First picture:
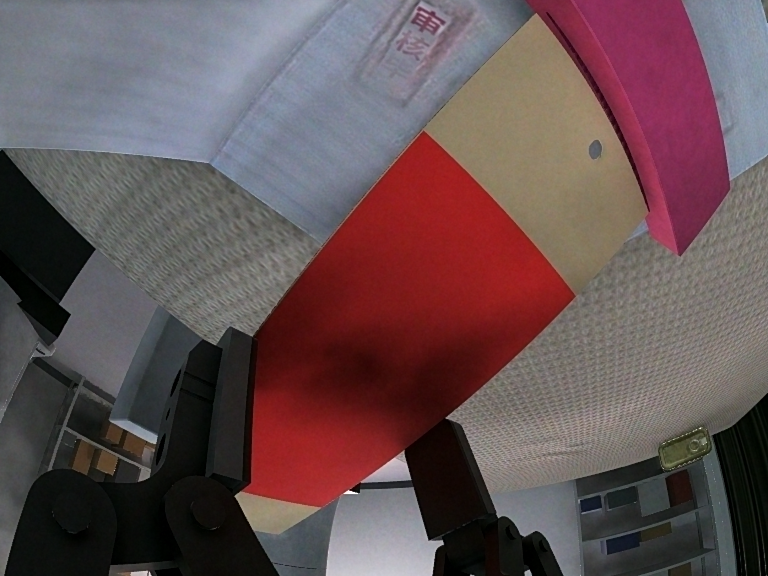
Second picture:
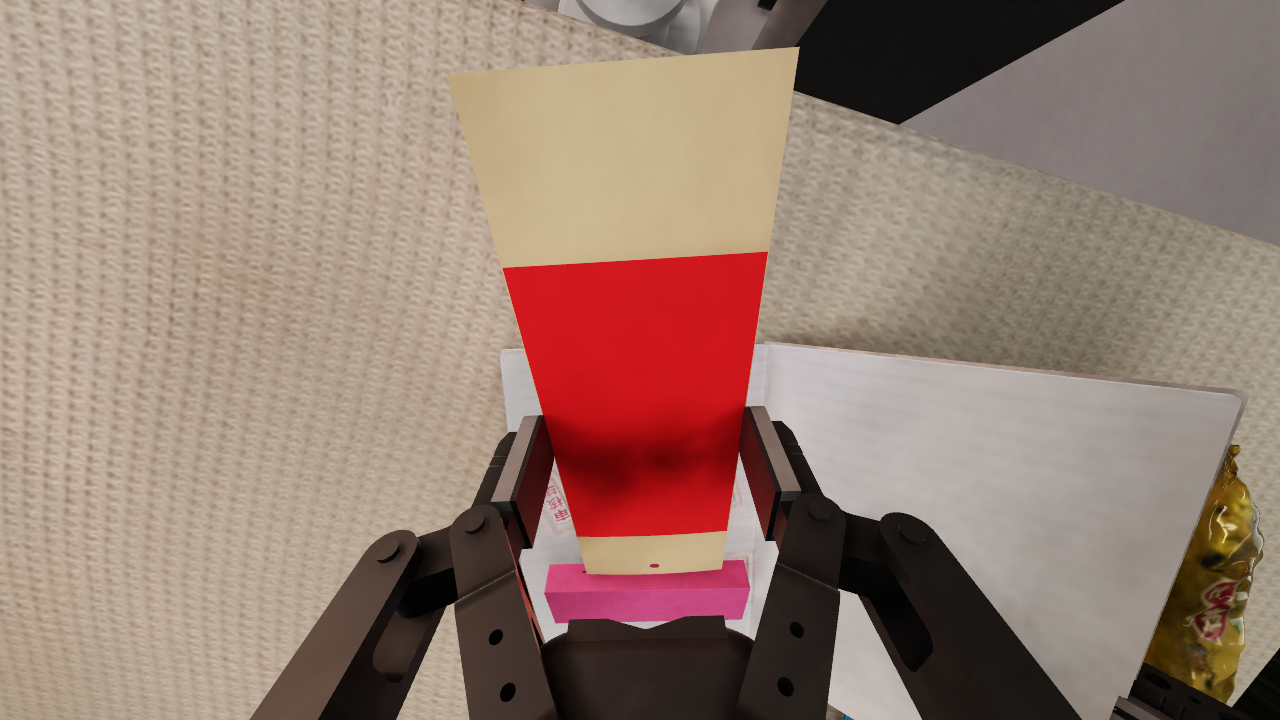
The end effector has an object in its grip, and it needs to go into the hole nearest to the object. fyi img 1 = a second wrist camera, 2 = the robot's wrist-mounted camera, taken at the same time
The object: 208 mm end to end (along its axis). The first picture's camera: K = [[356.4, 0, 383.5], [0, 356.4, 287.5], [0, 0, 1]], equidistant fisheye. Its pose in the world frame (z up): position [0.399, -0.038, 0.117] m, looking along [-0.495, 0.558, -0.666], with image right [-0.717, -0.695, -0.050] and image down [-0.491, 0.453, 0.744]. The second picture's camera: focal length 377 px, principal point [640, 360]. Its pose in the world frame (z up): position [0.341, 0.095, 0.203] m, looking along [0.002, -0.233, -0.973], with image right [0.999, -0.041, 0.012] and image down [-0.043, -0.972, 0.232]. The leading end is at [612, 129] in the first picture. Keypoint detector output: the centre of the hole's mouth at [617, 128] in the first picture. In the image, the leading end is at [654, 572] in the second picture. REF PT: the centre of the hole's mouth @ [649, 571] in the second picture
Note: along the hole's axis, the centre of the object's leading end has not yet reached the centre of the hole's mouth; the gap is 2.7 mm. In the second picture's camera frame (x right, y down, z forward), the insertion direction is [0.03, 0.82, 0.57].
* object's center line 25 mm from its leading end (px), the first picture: [553, 197]
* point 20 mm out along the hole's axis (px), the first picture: [571, 178]
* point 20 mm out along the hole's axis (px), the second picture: [648, 551]
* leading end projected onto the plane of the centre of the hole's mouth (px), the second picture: [654, 575]
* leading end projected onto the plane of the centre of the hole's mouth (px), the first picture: [618, 122]

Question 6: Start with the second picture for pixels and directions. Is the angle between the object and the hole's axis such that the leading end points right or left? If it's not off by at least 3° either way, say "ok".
ok

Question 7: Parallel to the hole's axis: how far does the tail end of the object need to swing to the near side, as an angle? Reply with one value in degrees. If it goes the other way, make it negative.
-1

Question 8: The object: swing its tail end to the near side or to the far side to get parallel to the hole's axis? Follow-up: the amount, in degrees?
1° to the far side

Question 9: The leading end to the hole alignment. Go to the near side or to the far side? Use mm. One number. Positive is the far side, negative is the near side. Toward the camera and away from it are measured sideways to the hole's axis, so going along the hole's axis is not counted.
1.8

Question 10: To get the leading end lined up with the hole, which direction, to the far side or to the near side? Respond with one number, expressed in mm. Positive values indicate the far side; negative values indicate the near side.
1.8

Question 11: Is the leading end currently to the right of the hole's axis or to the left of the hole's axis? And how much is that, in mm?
2.6 mm right

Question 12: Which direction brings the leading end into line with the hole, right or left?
left
